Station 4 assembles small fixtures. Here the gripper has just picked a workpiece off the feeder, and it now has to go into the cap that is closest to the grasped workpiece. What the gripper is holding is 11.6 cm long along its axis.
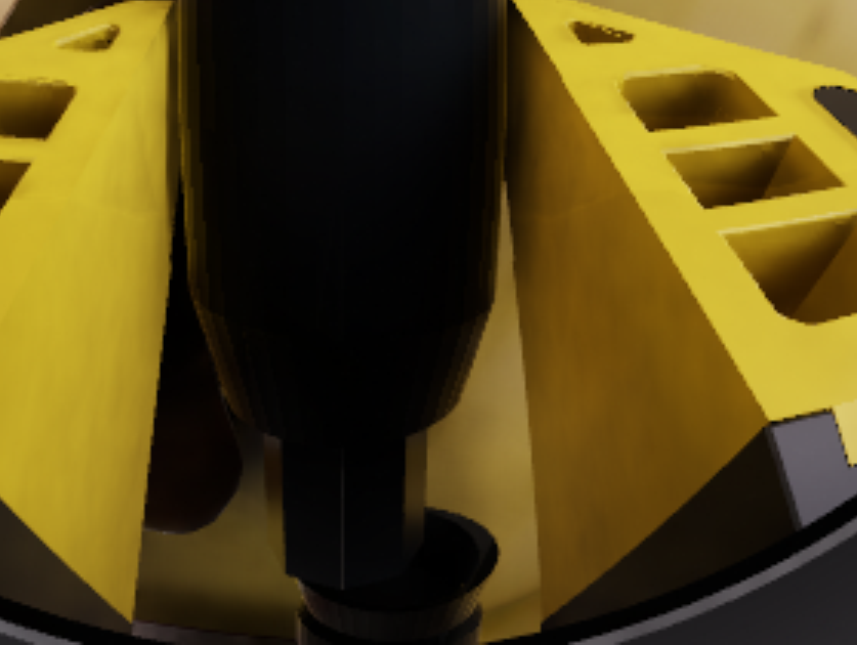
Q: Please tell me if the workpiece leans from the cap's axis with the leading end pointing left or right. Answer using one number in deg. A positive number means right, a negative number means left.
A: +1

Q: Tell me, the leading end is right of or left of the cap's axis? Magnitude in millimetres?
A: 6.3 mm left

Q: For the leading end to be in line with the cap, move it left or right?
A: right

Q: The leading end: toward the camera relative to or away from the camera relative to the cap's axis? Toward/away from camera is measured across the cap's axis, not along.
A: toward

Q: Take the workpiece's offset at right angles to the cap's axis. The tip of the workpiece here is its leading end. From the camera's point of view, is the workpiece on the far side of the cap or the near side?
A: The near side

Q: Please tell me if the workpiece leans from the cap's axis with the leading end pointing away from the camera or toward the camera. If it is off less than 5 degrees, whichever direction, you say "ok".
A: ok

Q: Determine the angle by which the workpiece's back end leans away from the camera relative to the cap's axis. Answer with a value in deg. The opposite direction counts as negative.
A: 0
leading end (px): (345, 544)
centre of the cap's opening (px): (395, 556)
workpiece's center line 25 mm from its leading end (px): (347, 383)
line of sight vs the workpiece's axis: 51 degrees
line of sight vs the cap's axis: 50 degrees
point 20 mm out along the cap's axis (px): (403, 436)
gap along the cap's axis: 4.4 mm
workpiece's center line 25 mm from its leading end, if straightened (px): (351, 383)
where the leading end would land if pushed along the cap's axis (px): (344, 568)
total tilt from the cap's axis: 1 degree
